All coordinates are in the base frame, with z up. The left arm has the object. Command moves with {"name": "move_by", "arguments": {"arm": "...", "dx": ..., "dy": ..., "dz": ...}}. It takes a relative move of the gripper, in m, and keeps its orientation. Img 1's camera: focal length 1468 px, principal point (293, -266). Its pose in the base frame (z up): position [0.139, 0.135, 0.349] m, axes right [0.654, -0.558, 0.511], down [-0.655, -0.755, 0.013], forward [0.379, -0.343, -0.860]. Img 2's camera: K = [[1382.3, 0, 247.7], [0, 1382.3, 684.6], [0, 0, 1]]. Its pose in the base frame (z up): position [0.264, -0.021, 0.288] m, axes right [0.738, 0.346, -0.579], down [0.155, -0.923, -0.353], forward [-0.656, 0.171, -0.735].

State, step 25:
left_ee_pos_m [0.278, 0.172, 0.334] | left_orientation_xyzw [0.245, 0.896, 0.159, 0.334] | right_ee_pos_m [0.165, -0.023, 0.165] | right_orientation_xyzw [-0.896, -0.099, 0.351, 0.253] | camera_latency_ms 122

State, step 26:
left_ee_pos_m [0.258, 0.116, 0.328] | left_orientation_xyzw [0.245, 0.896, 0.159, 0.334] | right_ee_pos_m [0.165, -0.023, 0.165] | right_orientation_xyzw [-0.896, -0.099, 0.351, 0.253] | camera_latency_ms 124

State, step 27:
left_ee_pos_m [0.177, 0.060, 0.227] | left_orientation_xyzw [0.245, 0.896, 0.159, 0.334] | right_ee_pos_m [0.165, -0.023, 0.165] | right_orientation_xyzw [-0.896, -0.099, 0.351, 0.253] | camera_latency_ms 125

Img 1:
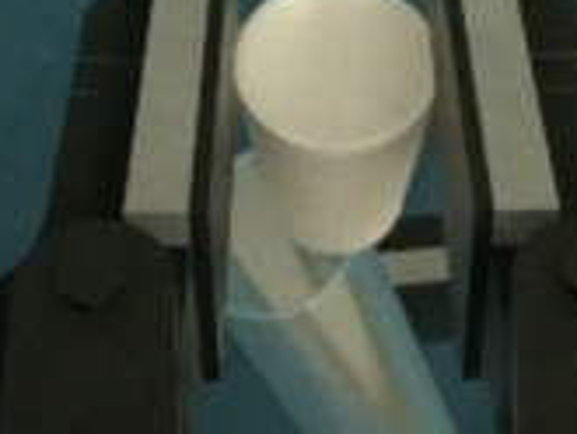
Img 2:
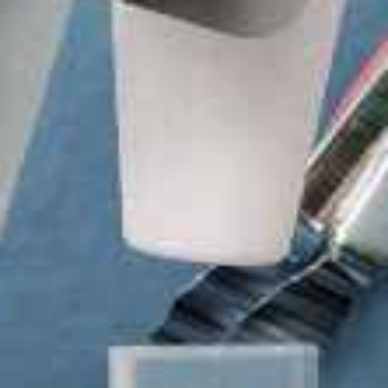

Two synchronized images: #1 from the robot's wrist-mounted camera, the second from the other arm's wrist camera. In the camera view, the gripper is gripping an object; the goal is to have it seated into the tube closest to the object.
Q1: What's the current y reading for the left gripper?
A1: 0.060

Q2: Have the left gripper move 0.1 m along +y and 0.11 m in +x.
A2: {"name": "move_by", "arguments": {"arm": "left", "dx": 0.110, "dy": 0.100, "dz": 0.000}}
